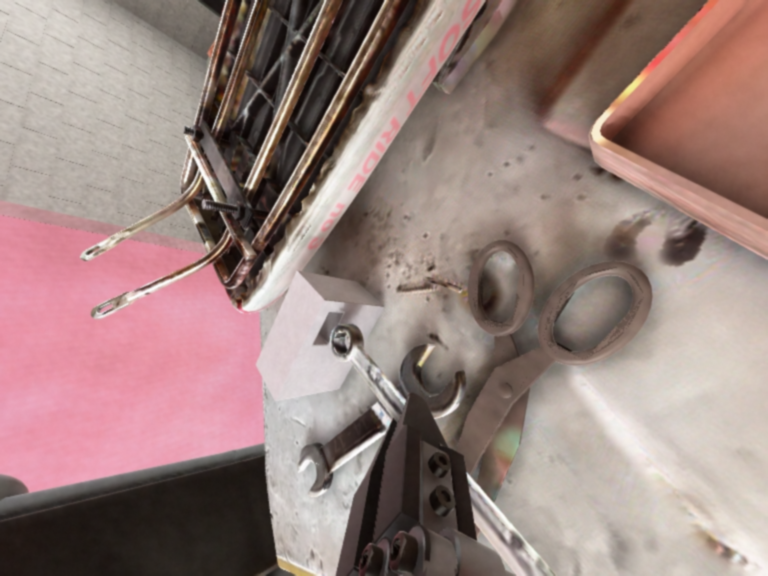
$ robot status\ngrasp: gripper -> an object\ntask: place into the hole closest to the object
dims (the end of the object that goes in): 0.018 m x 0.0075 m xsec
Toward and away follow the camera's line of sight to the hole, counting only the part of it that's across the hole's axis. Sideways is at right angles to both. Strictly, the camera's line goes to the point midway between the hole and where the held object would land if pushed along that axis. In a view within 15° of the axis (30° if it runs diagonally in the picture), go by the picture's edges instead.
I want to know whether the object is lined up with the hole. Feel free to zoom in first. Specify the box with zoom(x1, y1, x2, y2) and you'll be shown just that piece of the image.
zoom(290, 270, 460, 440)
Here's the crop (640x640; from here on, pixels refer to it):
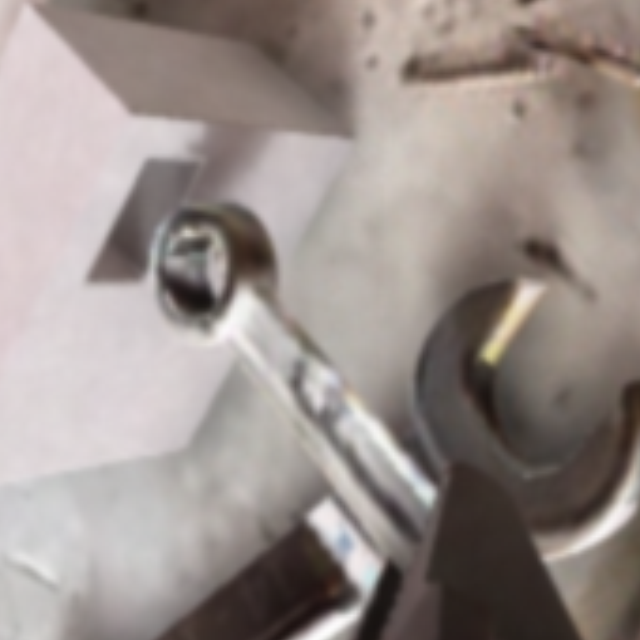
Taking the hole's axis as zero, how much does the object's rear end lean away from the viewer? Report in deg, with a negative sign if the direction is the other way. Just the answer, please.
2
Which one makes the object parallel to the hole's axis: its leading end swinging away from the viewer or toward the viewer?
Away
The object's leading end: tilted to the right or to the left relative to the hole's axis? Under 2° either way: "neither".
neither
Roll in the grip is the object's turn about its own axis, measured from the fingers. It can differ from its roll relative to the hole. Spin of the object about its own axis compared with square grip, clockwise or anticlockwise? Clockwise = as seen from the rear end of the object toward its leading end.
Anticlockwise
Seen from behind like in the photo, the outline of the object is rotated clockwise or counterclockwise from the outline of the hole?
counterclockwise
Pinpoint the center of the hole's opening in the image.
[144, 221]
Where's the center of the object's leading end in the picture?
[178, 228]
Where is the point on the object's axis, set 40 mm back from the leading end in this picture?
[357, 445]
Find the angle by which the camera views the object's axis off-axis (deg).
54°
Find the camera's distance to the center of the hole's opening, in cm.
15.5 cm
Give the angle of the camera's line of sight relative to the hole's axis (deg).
51°
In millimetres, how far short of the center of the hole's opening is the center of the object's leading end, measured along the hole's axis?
4.2 mm
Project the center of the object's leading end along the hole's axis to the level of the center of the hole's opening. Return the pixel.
[162, 210]
